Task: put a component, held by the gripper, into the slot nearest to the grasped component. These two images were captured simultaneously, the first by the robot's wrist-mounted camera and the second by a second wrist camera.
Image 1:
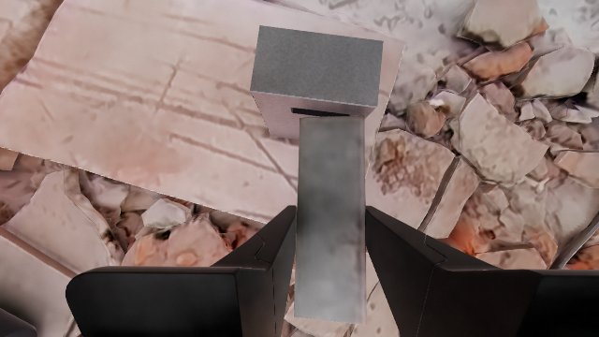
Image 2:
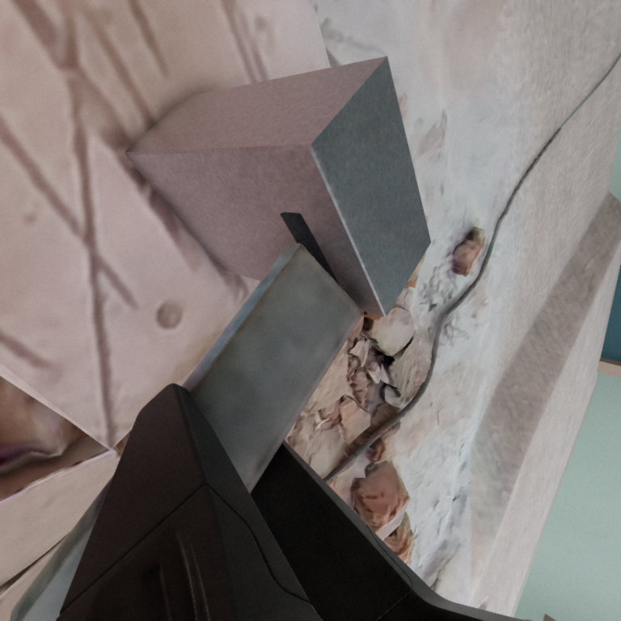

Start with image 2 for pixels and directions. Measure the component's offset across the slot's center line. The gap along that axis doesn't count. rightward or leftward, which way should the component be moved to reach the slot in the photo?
leftward
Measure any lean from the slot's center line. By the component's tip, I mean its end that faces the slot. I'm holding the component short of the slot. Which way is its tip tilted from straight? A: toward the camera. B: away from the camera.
A
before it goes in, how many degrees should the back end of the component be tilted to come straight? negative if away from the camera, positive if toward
+9°
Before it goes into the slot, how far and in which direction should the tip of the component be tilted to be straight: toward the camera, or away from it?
9° away from the camera
